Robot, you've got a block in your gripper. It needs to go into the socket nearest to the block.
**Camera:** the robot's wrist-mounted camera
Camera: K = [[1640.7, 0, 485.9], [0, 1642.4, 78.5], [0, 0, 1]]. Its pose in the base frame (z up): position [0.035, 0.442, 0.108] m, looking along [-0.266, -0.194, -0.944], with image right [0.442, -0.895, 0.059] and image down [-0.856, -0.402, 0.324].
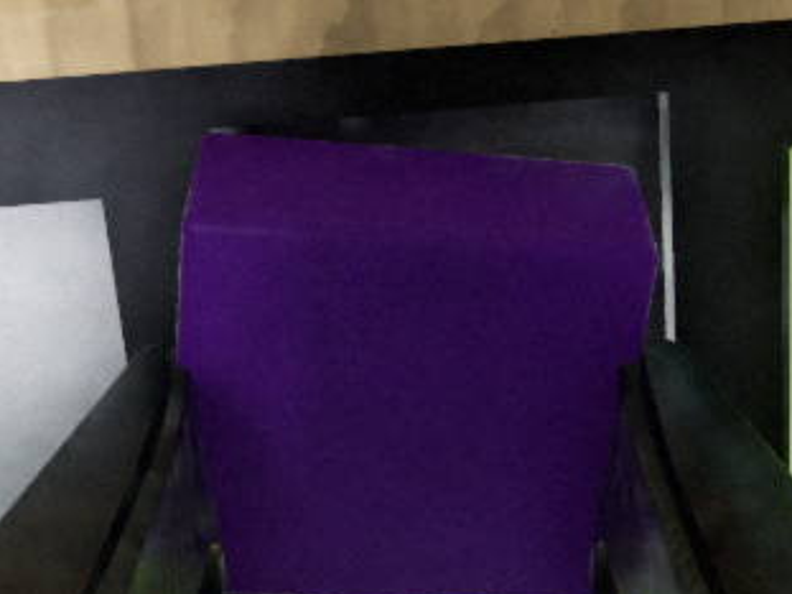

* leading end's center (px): (401, 327)
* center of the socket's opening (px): (455, 317)
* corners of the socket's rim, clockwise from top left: (206, 128), (669, 90), (681, 488), (257, 526)
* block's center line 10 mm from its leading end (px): (401, 421)
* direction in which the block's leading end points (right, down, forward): [-0.05, -0.43, 0.90]
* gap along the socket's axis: 2.2 mm
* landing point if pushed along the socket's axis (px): (400, 311)
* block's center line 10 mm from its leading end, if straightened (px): (402, 405)
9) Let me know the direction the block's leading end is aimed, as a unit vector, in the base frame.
[0.11, 0.04, -0.99]
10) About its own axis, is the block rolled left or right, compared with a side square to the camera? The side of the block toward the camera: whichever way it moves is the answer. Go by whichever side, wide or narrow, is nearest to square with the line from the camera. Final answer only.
right
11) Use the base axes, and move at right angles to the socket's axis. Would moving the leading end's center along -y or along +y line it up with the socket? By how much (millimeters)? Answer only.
3.5 mm -y
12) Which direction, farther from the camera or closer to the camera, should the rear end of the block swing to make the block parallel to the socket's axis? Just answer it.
closer
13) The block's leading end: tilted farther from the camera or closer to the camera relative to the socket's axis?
closer
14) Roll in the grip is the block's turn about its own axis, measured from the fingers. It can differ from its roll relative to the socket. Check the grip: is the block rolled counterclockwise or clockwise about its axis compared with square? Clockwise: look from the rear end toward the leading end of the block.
clockwise
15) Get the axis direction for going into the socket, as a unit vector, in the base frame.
[0.00, 0.00, -1.00]
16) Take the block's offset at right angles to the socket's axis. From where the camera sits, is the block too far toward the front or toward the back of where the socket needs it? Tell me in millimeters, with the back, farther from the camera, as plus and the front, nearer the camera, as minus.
-0.6 mm
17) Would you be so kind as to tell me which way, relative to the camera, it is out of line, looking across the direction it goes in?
Toward the camera
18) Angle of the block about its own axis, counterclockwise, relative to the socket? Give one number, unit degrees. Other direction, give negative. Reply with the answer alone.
-10
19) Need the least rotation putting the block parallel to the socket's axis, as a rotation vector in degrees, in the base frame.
[-3, 6, 0]
